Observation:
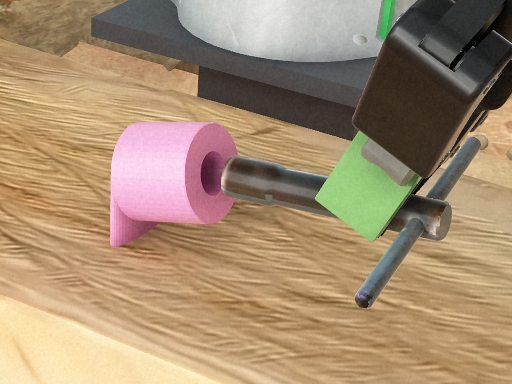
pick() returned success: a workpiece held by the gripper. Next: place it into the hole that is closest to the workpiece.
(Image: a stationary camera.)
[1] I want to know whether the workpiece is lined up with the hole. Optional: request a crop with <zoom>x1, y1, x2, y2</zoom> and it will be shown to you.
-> <zoom>130, 60, 340, 270</zoom>
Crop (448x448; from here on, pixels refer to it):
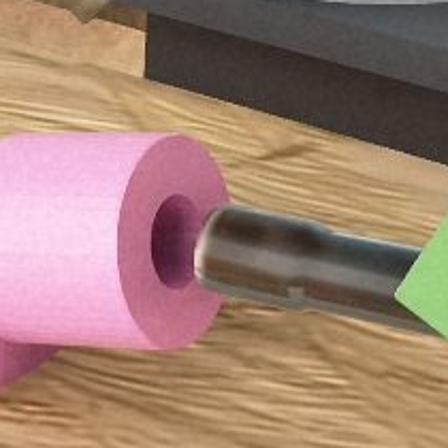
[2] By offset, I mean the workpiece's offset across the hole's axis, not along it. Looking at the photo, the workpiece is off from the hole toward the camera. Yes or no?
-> Yes
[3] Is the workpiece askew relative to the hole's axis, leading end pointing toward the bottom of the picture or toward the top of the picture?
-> Up
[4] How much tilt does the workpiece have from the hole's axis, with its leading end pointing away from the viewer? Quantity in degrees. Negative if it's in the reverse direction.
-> -5
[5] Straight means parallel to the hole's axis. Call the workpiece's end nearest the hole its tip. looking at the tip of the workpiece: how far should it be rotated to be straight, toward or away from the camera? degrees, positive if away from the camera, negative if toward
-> +5°
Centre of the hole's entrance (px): [177, 242]
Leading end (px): [215, 246]
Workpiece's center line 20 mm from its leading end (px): [327, 270]
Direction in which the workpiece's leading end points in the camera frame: [-0.88, -0.19, 0.43]
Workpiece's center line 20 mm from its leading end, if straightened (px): [324, 250]
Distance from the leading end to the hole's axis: 1.8 mm
